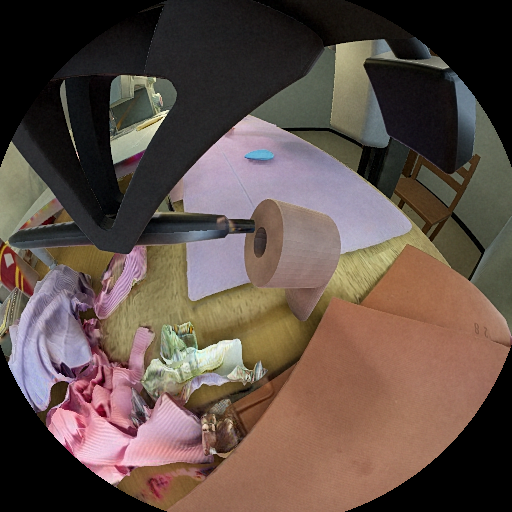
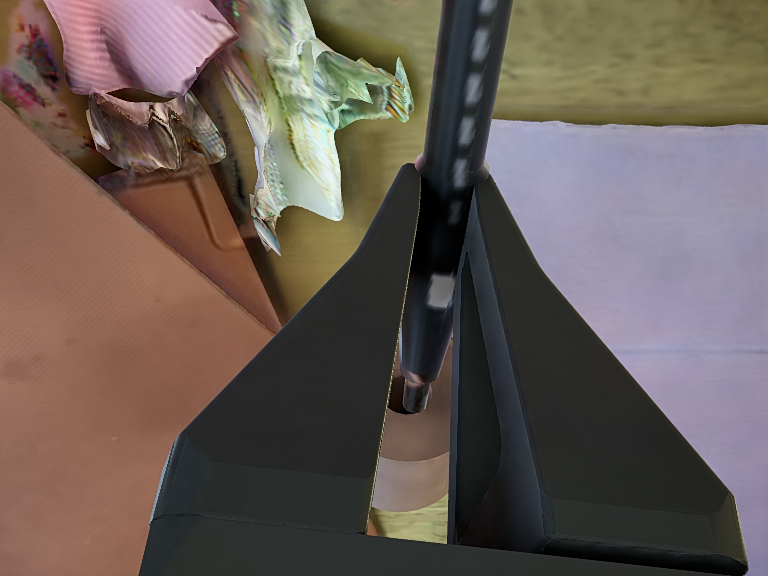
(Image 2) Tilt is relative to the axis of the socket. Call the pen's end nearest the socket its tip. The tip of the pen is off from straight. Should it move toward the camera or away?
away

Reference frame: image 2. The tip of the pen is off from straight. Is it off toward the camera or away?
toward

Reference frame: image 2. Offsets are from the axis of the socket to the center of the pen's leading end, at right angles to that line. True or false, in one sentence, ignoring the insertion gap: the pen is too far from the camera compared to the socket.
False, it is not too far from the camera.

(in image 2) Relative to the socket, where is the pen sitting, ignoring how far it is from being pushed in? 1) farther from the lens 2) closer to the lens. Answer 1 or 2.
2

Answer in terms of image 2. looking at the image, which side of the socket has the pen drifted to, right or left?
right

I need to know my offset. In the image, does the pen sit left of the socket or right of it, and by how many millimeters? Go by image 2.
Right of it, 3 mm

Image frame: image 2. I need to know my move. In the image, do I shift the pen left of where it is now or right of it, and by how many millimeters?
Left of it, 3 mm
